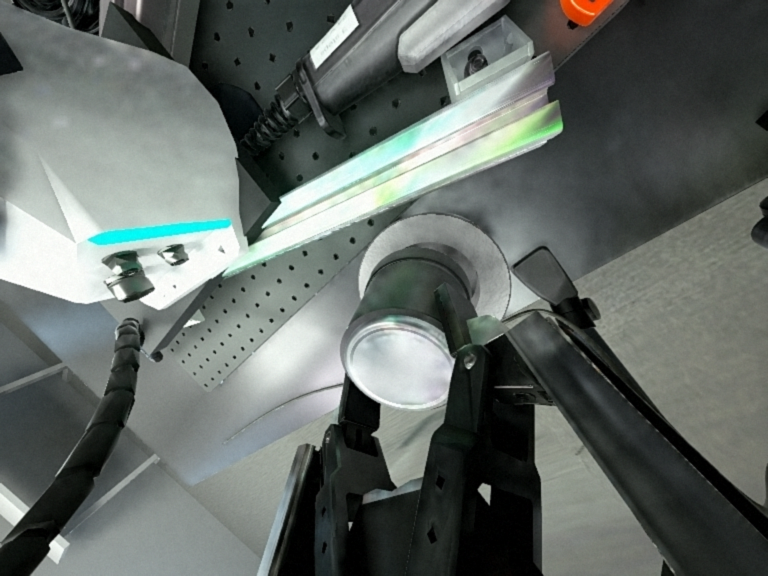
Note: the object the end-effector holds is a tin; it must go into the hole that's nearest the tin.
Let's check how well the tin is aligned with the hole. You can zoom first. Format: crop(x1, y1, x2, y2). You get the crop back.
crop(340, 180, 550, 390)
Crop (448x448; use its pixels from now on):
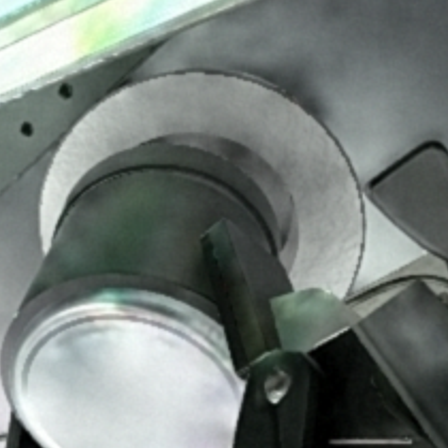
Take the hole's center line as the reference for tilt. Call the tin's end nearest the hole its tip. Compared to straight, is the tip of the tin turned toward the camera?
Yes
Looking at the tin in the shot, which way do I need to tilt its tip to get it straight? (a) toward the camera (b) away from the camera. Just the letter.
b
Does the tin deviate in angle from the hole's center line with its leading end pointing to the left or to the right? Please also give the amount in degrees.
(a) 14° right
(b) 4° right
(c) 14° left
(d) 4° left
d
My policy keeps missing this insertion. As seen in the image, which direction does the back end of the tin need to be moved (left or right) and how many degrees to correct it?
Left, 4 degrees
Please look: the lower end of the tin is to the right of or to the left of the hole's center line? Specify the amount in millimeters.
6.3 mm left
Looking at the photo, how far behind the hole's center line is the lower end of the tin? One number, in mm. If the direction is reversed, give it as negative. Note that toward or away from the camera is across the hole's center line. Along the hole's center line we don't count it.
-0.1
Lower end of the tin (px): (164,249)
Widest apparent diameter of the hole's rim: 212 px
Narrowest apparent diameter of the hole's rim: 197 px
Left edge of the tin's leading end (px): (60,217)
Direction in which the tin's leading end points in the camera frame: [0.22, -0.43, 0.87]
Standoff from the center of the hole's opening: 18.6 mm
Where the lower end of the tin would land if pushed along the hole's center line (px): (171,232)
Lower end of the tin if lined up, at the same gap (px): (181,256)
